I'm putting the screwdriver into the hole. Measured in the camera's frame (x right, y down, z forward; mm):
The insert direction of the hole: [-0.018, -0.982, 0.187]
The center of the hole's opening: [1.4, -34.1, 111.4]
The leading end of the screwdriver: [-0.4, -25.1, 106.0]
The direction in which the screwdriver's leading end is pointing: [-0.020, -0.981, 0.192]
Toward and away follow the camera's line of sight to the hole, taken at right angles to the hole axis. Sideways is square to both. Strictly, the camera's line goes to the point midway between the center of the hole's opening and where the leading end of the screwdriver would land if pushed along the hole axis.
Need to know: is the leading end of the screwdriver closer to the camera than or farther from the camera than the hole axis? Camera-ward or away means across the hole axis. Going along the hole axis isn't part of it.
Closer

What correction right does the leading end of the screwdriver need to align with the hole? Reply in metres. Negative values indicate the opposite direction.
0.0019

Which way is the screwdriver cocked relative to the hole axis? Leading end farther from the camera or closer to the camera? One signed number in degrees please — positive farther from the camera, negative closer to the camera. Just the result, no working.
0
